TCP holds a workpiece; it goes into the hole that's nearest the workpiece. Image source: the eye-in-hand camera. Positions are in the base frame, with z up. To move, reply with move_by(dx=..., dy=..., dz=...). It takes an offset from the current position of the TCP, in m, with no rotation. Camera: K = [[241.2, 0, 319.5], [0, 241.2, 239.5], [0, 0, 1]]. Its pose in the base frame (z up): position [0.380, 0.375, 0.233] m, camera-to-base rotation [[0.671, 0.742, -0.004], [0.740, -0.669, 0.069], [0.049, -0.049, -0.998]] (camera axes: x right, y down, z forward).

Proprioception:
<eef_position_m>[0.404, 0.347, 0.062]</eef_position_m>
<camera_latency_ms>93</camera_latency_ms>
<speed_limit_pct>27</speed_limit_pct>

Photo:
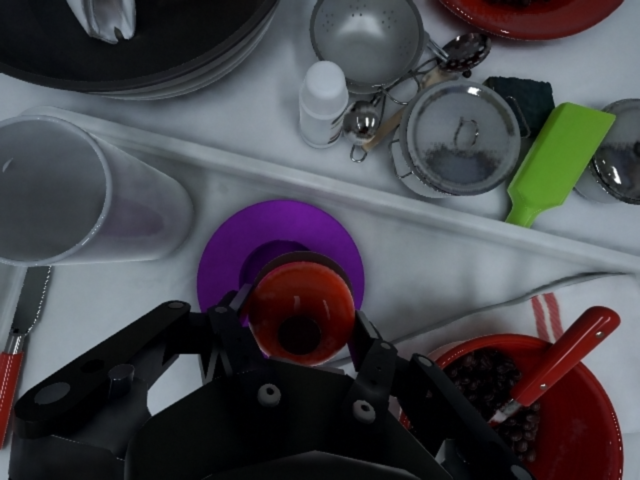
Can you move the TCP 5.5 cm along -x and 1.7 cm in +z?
move_by(dx=-0.055, dy=0.000, dz=0.017)
